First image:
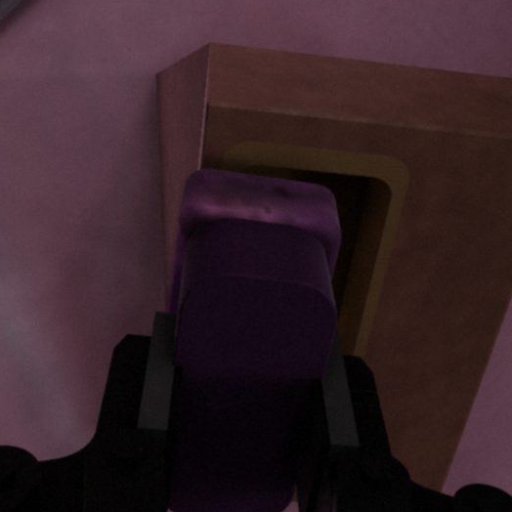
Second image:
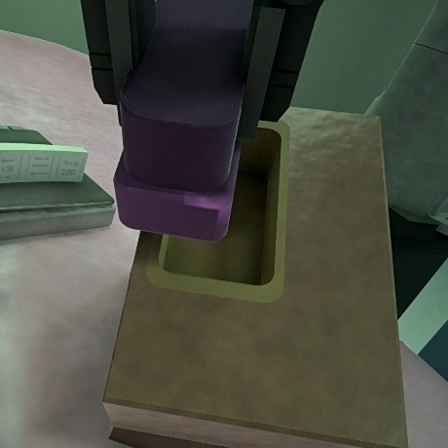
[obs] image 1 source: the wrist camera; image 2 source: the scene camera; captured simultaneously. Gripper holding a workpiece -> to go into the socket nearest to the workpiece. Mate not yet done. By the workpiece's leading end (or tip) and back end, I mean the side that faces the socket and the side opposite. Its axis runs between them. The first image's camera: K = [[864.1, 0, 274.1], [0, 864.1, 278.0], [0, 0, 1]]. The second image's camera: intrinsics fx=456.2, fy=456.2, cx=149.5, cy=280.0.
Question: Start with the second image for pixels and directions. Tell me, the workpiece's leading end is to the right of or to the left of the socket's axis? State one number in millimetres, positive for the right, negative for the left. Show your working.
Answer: Leading end at (187, 161), socket at (224, 194)
Gap along the axis ≈ 9.2 mm
Pushed straight in, it lands at (186, 180)
Its miss has a component of 39.8 px to the left
Scale that way ≈ 2.94 px/mm
Offset = 39.8 / 2.94 = 13.5 mm
=> -13.5

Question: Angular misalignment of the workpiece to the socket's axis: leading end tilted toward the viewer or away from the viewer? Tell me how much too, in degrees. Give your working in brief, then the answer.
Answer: If it were straight, the workpiece would be seen about 43° from end-on
It's seen about 46° from end-on
Its back end leans 46 - 43 = 3° away from the viewer, so its leading end points toward the viewer
=> 3° toward

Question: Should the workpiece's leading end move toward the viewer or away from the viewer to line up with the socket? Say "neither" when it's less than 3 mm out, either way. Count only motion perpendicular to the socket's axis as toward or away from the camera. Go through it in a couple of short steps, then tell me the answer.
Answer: The second image: leading end at (187, 161), socket at (224, 194)
The first image: leading end at (240, 297), socket at (294, 292)
Let g be the gap along the axis, d the offset away from the second image's camera, and s the offset to the right in the second image
s ≈ -13.6 mm
In the second image it looks 8.2 mm out along the axis: 0.64 g + 0.77 d + 0.05 s = 8.2
In the first image it looks -0.2 mm out along the axis: 0.59 g - 0.79 d + 0.18 s = -0.2
Solving: g = 9.1 mm, d = 4.0 mm
=> toward

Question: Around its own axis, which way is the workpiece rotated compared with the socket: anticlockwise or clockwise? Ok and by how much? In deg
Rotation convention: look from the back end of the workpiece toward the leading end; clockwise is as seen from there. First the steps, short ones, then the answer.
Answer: Across its leading end, its midline runs from (140, 155) to (236, 169)
Matched to the socket, that would run from (139, 156) to (236, 167)
So it's rolled about 2° clockwise
=> 2° clockwise

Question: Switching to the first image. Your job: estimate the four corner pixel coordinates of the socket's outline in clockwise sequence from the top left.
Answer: (236, 162), (395, 179), (342, 398), (207, 388)

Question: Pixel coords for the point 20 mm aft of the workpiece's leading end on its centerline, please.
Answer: (242, 348)

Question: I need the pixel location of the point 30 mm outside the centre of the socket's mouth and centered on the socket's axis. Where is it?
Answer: (303, 373)

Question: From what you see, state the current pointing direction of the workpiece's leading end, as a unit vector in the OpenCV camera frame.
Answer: [-0.05, -0.52, 0.85]

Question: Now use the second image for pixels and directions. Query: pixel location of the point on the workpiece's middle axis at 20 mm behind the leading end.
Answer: (191, 110)

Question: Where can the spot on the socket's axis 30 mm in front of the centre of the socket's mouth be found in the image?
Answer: (238, 126)

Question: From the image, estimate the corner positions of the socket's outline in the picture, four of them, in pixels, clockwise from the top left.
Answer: (185, 119), (282, 129), (273, 287), (156, 270)

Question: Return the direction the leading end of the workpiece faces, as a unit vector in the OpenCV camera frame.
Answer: [0.01, 0.52, 0.85]

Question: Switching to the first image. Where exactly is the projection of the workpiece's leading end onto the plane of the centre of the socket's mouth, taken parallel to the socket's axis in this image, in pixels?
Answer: (240, 274)
